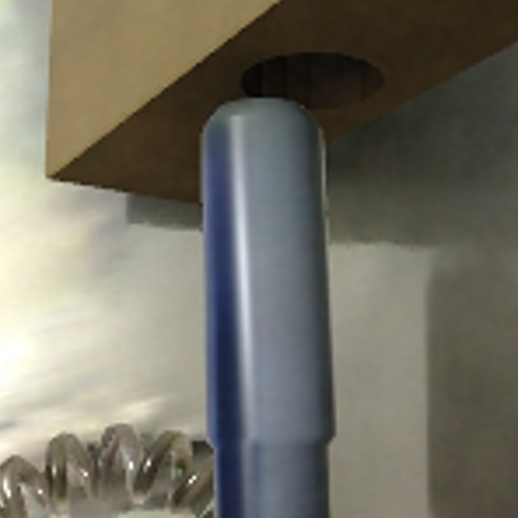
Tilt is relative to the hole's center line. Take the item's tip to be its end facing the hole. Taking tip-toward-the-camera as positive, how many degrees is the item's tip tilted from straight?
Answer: 4 degrees

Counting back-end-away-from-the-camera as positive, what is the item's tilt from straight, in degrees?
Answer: 4 degrees

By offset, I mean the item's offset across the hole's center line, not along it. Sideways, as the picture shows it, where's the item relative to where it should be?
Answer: Too far left

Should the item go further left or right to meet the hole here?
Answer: right

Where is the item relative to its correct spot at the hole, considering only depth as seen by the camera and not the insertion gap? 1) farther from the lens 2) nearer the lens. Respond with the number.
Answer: 1

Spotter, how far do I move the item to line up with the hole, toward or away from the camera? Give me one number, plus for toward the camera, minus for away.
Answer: +1.6 mm

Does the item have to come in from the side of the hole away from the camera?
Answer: Yes
